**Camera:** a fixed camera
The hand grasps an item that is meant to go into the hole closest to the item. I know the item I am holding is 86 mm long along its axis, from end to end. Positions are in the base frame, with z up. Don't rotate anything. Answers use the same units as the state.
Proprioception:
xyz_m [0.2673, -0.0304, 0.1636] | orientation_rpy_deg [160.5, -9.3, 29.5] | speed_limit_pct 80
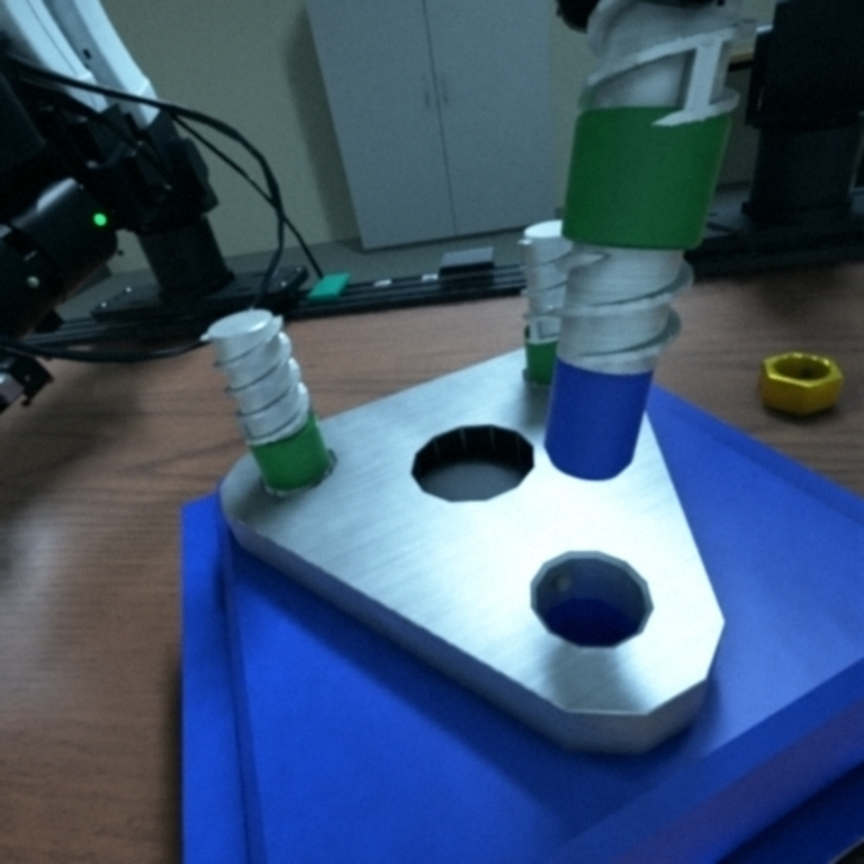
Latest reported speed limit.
80%

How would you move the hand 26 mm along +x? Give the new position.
[0.2933, -0.0304, 0.1636]

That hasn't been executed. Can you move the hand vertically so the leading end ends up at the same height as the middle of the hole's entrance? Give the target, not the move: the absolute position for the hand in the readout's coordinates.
[0.2673, -0.0304, 0.1374]
